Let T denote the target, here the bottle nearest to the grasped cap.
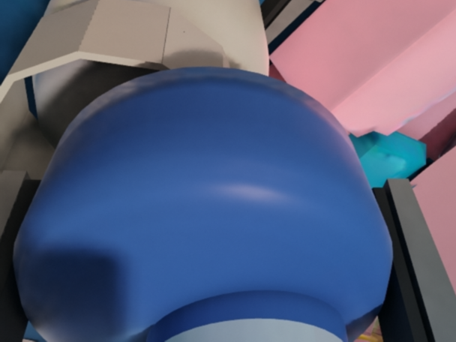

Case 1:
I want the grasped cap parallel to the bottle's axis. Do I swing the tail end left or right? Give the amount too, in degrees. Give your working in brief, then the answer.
Leading end at [209, 198]
20 mm back along its center line: [208, 286]
If it were straight, that would be at [208, 288]
The difference has a component of 1.1 px left
At about 5.92 px/mm, that's 1.1 / 5.92 = 0.2 mm
Its tail end leans asin(0.2 / 20) = 1° that way, so its leading end points right
So: 1° right

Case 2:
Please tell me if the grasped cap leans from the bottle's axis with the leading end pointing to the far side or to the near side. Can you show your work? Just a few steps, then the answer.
If it were straight, the grasped cap would be seen about 49° from end-on
It's seen about 47° from end-on
Its tail end leans 49 - 47 = 2° to the near side, so its leading end points to the far side
So: far side

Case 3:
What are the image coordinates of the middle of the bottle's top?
[118, 165]

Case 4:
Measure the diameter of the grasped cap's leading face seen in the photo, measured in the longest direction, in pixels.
307

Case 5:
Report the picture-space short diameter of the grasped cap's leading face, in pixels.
216

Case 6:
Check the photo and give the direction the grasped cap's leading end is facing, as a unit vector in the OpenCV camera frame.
[-0.05, -0.67, 0.74]

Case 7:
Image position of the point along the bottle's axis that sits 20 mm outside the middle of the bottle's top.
[102, 244]

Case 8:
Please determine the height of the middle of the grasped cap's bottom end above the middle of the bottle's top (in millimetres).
9.0

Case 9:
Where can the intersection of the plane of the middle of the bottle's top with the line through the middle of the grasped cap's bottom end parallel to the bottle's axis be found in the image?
[209, 167]

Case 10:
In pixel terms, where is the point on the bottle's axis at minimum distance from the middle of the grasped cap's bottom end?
[112, 197]
